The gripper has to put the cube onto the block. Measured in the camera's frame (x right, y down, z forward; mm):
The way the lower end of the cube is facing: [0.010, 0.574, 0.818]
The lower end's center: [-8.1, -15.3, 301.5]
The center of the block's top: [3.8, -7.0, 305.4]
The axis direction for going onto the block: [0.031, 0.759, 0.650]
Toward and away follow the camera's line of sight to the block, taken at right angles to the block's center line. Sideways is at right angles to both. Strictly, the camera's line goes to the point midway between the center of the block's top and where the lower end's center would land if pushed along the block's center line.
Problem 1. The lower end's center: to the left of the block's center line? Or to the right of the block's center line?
left

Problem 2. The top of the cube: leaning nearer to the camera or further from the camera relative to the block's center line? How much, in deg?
nearer, 14.4°

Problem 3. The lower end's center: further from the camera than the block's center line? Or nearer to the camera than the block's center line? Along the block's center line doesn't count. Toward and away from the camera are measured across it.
further

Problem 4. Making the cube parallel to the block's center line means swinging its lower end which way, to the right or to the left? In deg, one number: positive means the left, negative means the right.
-0.6
